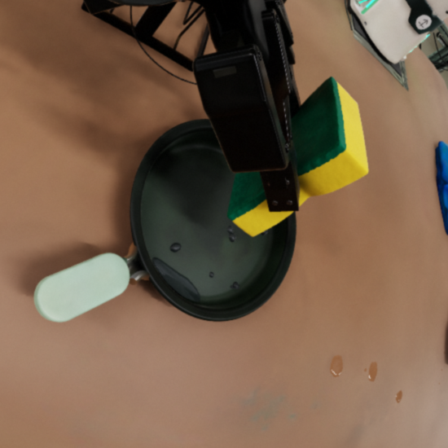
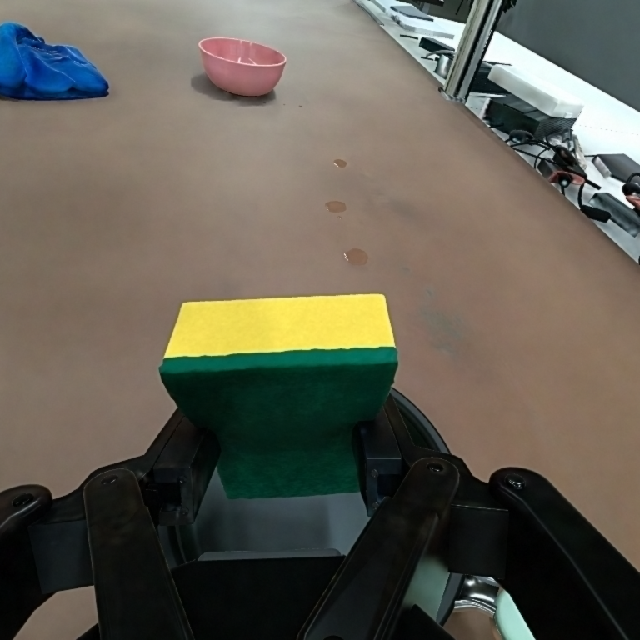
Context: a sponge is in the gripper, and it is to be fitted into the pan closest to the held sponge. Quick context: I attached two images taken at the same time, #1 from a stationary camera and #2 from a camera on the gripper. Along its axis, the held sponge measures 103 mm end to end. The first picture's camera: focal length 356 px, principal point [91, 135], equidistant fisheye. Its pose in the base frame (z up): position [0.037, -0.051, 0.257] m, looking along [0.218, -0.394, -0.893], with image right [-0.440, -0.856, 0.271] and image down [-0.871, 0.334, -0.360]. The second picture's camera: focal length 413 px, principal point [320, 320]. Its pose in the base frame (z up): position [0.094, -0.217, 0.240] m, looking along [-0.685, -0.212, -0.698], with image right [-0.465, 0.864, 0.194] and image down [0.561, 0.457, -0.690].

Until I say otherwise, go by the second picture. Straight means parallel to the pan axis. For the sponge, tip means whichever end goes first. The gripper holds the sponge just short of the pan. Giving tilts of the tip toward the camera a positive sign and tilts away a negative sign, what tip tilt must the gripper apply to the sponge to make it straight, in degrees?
+6°
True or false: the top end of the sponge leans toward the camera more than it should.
True
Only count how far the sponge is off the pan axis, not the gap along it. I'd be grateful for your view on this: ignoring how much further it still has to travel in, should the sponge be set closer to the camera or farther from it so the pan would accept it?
farther
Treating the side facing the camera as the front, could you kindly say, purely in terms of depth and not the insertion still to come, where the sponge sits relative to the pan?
In front of it
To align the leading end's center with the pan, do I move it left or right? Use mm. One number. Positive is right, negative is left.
16
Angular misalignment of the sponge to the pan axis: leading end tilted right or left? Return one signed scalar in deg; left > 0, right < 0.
-11
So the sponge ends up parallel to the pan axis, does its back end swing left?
no
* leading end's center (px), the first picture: [246, 189]
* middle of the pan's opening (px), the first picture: [227, 216]
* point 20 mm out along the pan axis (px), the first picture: [242, 211]
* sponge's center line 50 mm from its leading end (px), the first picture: [293, 158]
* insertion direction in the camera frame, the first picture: [-0.27, 0.36, 0.89]
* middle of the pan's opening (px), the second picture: [321, 479]
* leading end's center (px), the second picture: [291, 468]
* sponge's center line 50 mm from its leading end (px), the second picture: [282, 415]
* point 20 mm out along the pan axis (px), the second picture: [329, 463]
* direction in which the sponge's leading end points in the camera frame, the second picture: [0.02, 0.68, 0.73]
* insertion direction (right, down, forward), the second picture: [-0.19, 0.69, 0.70]
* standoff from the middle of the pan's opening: 19 mm
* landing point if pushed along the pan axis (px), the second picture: [286, 484]
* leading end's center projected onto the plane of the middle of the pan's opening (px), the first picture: [232, 194]
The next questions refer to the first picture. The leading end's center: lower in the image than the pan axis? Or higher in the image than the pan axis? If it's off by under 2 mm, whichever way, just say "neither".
higher
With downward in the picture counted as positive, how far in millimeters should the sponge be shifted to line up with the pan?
+15 mm
